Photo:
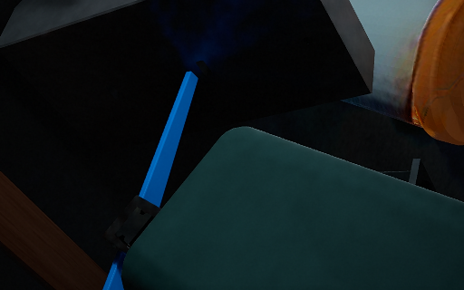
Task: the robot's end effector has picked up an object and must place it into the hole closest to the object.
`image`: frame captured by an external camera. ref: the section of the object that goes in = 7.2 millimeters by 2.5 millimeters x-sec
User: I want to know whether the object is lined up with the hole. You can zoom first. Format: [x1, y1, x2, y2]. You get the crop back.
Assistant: [120, 40, 220, 140]
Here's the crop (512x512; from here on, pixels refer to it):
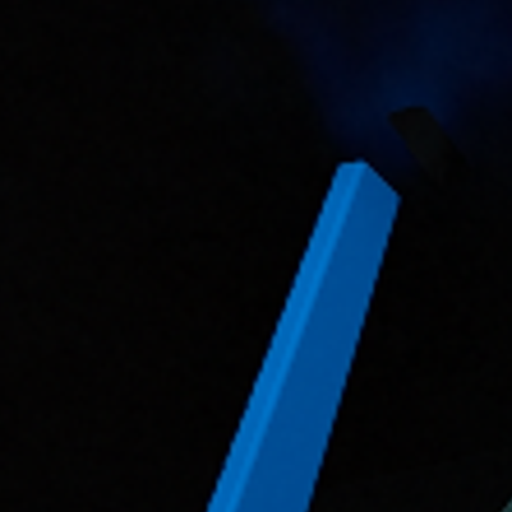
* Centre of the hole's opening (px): [430, 145]
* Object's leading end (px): [371, 176]
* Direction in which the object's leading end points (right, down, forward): [0.23, -0.80, 0.55]
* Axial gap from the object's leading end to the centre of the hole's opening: 1.6 mm
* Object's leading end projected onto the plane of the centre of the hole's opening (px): [375, 161]
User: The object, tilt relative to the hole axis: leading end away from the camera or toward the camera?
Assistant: Toward
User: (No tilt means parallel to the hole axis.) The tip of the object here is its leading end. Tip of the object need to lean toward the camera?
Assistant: No
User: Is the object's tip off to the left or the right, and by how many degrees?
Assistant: The right, 3°
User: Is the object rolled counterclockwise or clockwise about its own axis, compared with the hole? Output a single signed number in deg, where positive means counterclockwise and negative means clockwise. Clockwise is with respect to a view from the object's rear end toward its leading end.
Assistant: -3
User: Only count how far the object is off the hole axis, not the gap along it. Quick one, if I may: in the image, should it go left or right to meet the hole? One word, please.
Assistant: right
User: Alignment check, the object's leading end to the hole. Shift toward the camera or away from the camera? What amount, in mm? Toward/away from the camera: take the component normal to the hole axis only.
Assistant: Toward, 3.4 mm
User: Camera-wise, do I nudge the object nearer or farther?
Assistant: nearer
